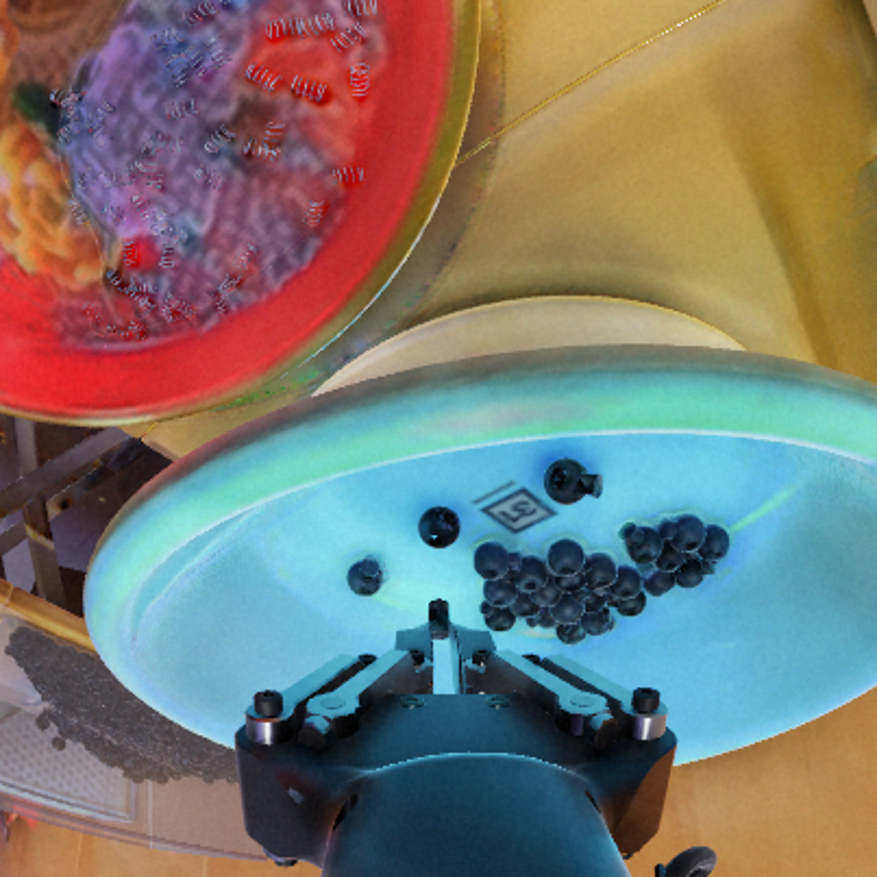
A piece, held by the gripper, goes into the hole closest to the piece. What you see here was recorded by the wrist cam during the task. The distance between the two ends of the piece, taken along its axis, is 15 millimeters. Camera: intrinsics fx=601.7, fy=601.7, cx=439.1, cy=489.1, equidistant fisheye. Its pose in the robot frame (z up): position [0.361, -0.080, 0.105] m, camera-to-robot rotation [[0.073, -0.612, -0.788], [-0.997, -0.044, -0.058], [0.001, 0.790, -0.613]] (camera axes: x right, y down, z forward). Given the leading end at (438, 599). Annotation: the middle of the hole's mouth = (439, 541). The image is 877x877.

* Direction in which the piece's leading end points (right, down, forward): [-0.02, -0.80, 0.60]
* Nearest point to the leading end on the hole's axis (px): (439, 597)
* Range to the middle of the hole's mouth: 24.8 cm
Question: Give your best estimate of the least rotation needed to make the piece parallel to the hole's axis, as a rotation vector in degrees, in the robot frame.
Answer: [-1, 1, 0]
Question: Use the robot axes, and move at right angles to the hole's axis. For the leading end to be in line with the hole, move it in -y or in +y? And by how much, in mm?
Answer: 0 mm
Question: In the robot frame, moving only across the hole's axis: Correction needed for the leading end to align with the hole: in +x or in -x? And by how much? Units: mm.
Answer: +x, 2 mm
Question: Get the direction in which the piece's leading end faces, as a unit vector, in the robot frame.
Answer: [0.01, 0.02, -1.00]
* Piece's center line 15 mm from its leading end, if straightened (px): (438, 634)
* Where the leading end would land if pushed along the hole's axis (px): (438, 543)
